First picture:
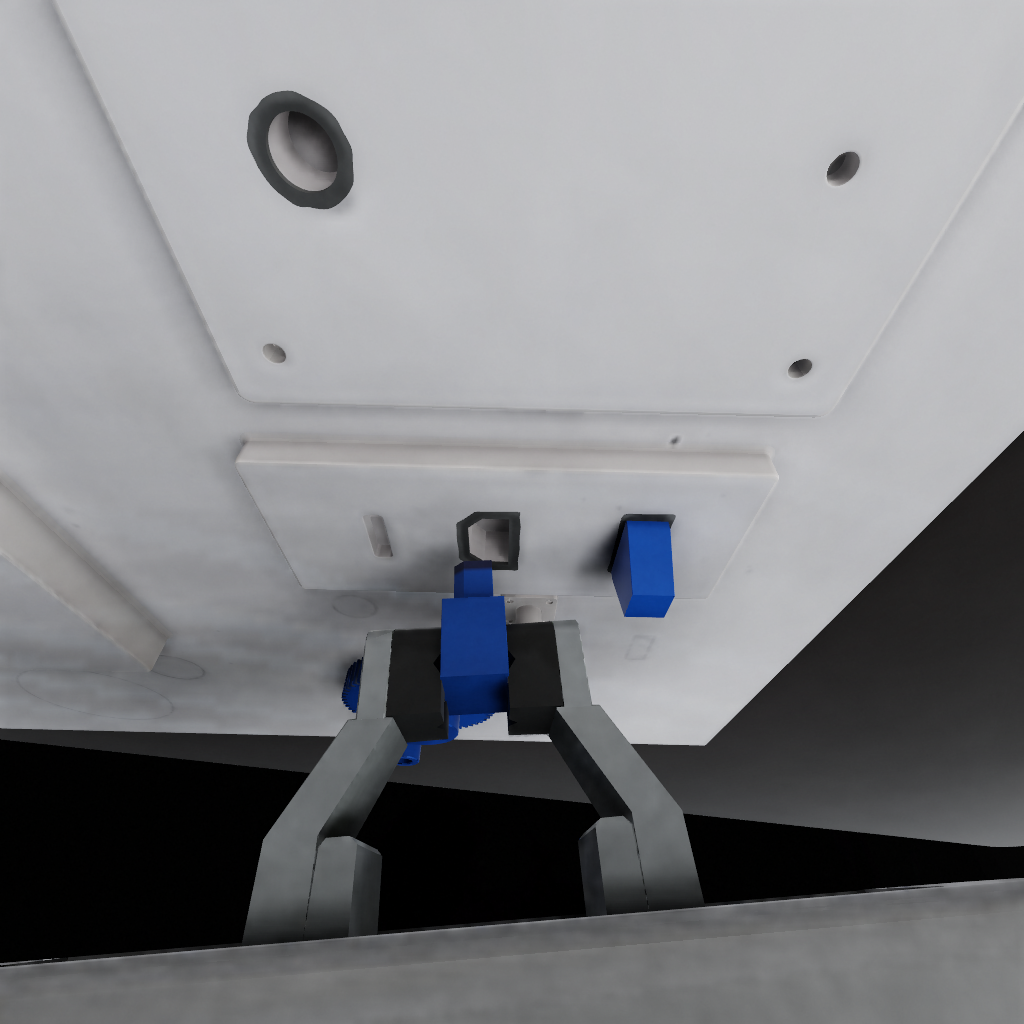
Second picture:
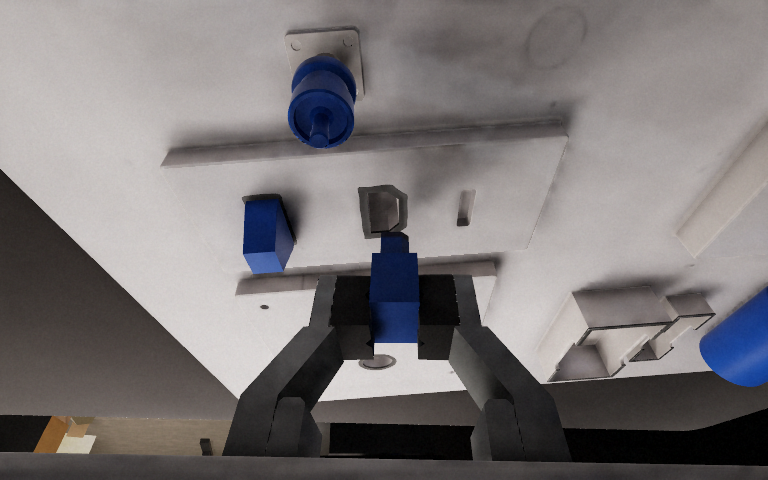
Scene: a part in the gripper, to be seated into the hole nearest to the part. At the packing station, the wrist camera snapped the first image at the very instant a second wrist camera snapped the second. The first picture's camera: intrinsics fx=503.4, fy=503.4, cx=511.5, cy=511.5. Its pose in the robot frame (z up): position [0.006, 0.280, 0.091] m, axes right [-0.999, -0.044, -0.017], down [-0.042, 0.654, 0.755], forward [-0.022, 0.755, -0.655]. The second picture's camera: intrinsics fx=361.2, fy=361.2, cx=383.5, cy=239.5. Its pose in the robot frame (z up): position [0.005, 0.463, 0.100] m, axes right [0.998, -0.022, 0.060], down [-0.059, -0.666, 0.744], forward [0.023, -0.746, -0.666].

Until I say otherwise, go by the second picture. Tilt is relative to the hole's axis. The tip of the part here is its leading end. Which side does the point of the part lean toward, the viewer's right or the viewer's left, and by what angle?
The viewer's right, 5°

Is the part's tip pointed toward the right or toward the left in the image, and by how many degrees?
Toward the right, 5°
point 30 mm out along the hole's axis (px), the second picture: x=390, y=289
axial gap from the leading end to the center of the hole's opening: 13 mm

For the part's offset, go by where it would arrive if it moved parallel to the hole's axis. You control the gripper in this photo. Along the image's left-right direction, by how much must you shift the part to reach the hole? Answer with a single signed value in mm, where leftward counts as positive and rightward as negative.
+3 mm

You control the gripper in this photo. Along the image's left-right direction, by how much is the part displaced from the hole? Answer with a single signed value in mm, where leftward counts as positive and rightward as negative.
-3 mm

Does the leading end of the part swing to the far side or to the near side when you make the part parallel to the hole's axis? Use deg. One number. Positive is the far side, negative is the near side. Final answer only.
-1
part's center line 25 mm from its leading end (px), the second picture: x=395, y=321
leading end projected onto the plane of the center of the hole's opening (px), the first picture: x=477, y=534
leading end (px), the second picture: x=395, y=250

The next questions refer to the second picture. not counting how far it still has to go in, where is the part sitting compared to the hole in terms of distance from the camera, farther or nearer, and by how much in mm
farther, 3 mm

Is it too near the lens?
No
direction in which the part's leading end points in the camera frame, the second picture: [0.03, -0.73, 0.68]
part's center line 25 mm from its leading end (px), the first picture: x=476, y=691
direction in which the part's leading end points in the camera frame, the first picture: [-0.07, -0.77, 0.64]
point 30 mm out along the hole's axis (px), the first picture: x=481, y=656
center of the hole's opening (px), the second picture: x=384, y=213
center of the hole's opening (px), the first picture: x=488, y=542
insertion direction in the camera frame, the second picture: [-0.06, -0.74, 0.67]
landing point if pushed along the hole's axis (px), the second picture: x=392, y=219
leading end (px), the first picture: x=474, y=581

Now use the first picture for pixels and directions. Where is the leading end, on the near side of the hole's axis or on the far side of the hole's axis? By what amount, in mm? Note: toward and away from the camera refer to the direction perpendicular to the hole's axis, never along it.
near side, 3 mm

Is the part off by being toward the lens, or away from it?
Toward the lens, 3 mm.

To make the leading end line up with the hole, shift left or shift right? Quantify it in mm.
right, 3 mm
